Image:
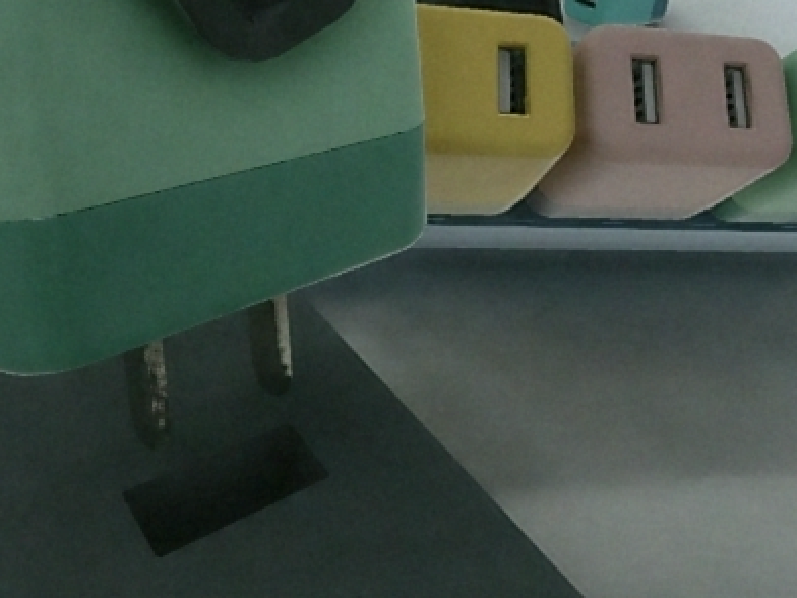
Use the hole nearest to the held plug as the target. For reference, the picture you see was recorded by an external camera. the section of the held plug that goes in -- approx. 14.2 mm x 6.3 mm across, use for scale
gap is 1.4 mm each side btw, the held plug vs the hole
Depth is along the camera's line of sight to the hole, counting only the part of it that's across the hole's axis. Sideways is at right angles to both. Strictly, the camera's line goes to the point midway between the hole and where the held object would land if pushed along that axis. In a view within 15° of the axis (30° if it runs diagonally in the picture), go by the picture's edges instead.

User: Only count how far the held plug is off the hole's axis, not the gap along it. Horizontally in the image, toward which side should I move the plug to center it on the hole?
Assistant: The right.

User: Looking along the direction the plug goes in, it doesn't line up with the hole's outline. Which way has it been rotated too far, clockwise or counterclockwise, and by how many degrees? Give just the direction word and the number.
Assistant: counterclockwise 3

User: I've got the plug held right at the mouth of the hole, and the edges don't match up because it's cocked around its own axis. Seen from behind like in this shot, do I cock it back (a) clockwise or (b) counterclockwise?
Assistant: a

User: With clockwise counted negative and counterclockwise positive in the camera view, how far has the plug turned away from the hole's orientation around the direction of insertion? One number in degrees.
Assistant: +3°

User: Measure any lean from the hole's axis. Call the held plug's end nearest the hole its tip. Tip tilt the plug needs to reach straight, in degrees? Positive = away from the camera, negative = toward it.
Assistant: +12°

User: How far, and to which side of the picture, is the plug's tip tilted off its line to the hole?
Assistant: 8° to the right

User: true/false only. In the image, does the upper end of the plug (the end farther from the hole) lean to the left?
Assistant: true

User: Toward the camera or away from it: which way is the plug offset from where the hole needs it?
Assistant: Away
